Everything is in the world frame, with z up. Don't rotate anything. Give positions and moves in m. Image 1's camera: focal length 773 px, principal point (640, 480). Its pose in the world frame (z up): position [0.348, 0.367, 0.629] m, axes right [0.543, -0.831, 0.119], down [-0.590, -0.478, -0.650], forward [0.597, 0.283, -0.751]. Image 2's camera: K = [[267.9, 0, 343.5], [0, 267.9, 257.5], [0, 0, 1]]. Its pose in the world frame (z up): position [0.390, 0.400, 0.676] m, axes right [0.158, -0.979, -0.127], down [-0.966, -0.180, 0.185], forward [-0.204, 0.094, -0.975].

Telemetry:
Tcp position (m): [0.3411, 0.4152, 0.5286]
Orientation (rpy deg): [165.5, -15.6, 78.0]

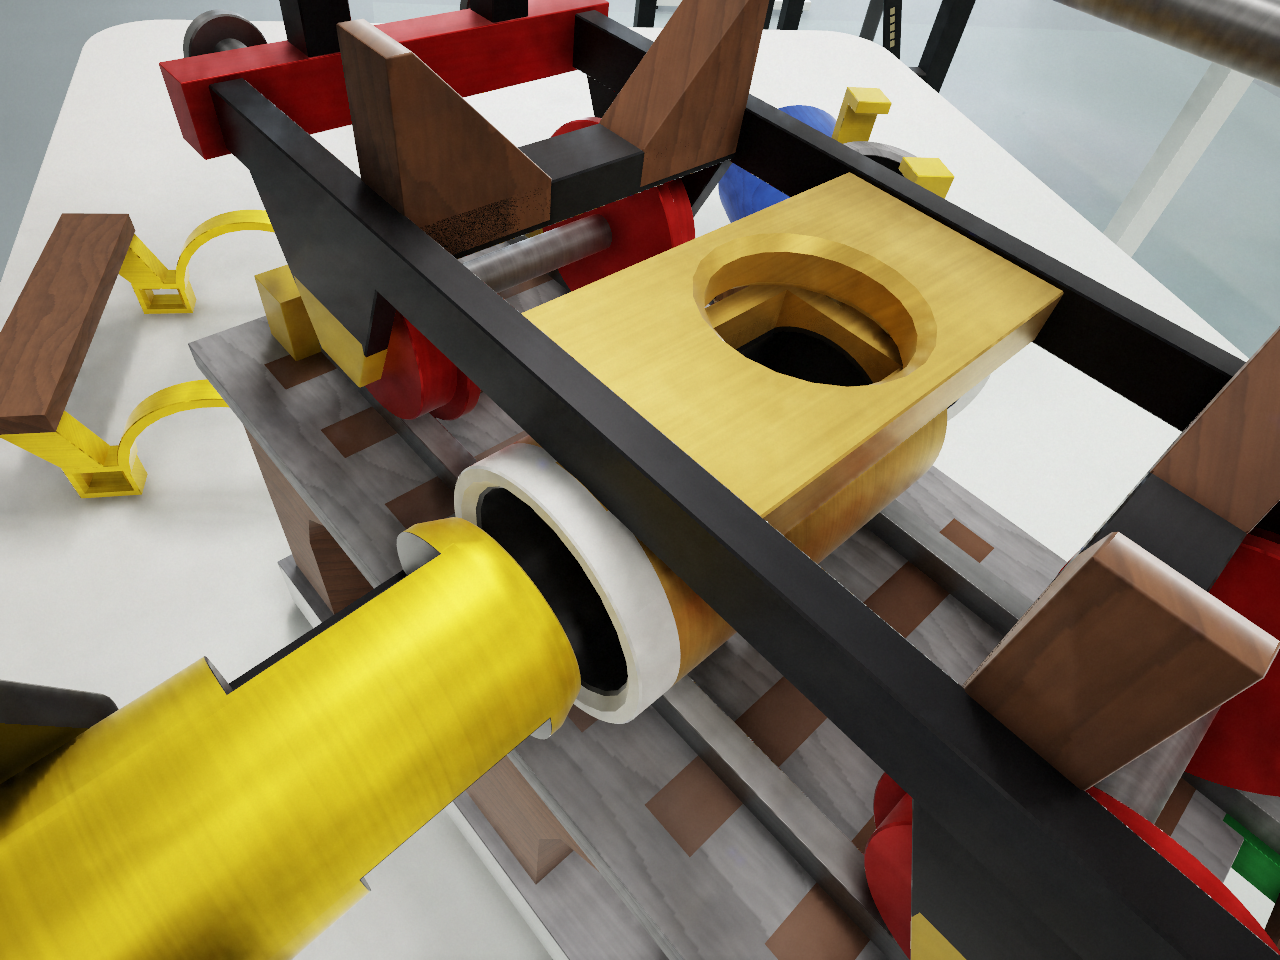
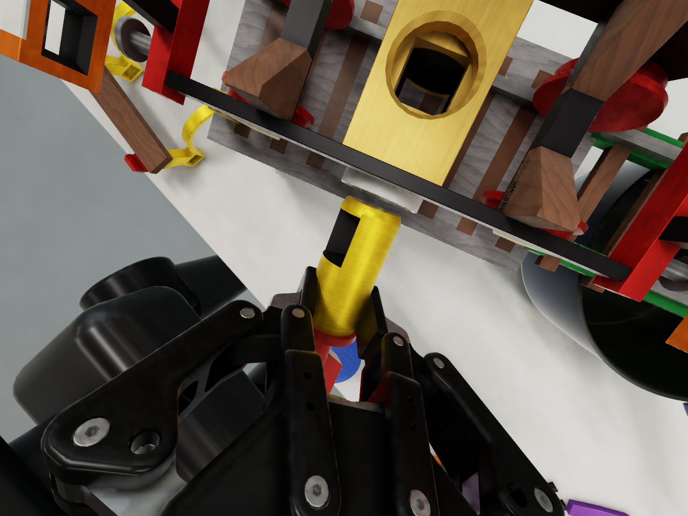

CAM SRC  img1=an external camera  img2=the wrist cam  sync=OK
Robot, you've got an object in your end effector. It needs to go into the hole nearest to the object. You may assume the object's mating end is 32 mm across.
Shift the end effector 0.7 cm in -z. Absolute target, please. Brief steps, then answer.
Now at [0.3411, 0.4152, 0.5286]
Move by [0.0000, 0.0000, -0.0070]
x: 0.3411 + 0.0000 = 0.3411
y: 0.4152 + 0.0000 = 0.4152
z: 0.5286 - 0.0070 = 0.5216
So: [0.3411, 0.4152, 0.5216]
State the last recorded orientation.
[165.5, -15.6, 78.0]
